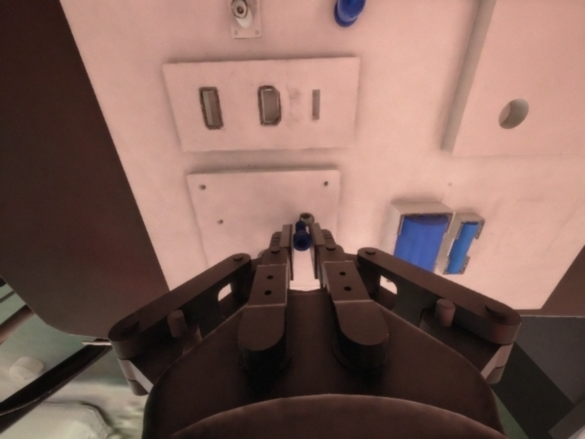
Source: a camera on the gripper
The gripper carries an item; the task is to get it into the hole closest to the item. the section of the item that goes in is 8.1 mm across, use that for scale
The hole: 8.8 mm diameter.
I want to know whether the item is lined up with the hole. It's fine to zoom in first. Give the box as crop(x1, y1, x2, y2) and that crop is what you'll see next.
crop(250, 180, 350, 280)
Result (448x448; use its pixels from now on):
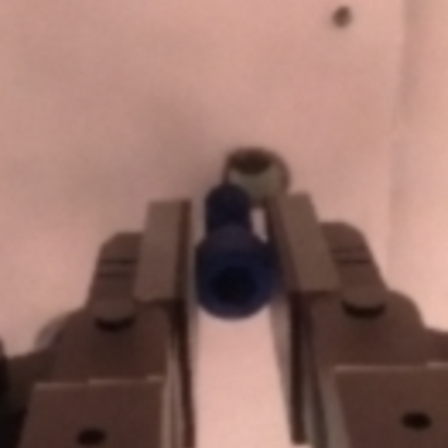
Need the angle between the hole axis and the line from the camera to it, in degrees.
28 degrees
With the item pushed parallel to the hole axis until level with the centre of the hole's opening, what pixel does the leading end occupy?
(226, 199)
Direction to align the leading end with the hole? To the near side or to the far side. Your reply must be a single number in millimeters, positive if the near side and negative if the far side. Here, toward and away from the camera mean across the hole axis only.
4
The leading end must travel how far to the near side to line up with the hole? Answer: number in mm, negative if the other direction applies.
4
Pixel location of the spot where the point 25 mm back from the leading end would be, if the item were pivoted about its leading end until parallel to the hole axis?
(233, 280)
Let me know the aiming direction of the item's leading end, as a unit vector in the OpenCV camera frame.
[0.00, -0.44, 0.90]
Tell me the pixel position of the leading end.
(227, 202)
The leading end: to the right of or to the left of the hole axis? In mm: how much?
Left, 5 mm
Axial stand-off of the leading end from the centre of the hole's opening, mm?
1 mm
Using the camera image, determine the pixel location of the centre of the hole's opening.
(254, 178)
